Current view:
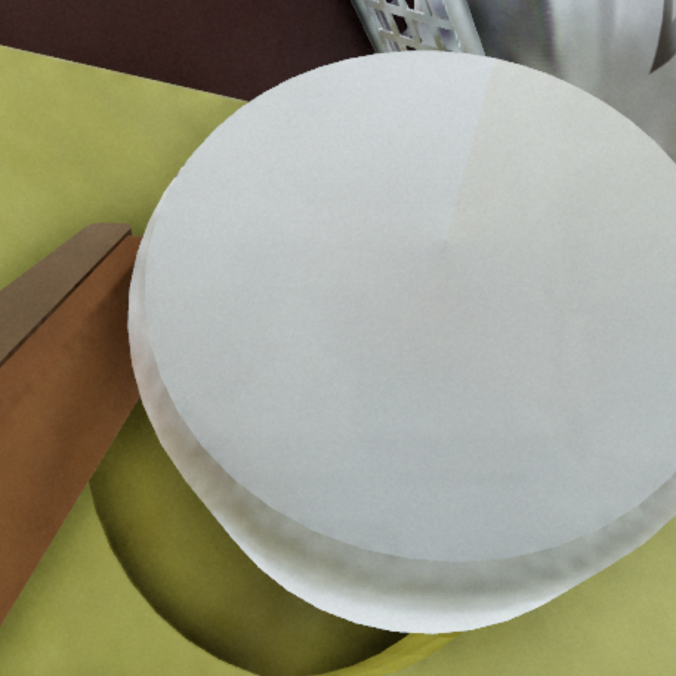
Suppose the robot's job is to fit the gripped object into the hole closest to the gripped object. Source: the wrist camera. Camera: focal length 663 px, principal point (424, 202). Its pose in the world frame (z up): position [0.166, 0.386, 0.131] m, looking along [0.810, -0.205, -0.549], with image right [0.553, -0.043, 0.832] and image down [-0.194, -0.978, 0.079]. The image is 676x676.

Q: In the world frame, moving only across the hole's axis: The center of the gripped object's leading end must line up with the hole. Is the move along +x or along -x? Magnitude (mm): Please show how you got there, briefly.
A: Move right ≈ -4.9 mm, along [0.74, -0.33, 0.58]
Move down in the image ≈ 1.5 mm, along [-0.61, -0.71, 0.37]
x: -4.9 × 0.74 + 1.5 × -0.61 = -4.5 mm
Final answer: 4.5 mm -x
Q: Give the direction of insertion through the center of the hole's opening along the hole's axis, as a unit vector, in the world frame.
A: [0.29, -0.62, -0.73]
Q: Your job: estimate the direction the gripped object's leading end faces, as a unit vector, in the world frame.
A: [0.49, -0.75, -0.45]
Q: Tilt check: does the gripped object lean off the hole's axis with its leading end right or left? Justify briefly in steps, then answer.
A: Leading end at (426, 357)
20 mm back along its center line: (442, 261)
If it were straight, that would be at (521, 284)
The difference has a component of 72.5 px left
At about 10.32 px/mm, that's 72.5 / 10.32 = 7.0 mm
Its rear end leans asin(7.0 / 20) = 20° that way, so its leading end points right
Final answer: Right
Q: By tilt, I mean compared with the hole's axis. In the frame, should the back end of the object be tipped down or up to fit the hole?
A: down
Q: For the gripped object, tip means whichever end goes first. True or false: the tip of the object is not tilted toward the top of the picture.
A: True
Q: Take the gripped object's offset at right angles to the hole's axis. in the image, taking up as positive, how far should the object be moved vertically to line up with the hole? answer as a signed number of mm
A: -1.5 mm
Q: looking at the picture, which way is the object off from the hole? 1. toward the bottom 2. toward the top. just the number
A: 2
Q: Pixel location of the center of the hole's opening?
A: (346, 396)
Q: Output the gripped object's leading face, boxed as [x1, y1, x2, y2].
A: [184, 177, 658, 633]
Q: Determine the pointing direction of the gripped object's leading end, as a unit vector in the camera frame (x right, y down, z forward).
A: [-0.07, 0.60, 0.79]
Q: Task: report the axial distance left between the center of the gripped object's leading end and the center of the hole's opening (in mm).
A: 12.3
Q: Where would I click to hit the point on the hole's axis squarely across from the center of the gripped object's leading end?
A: (384, 364)
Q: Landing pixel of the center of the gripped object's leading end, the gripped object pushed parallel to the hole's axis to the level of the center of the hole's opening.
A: (384, 388)
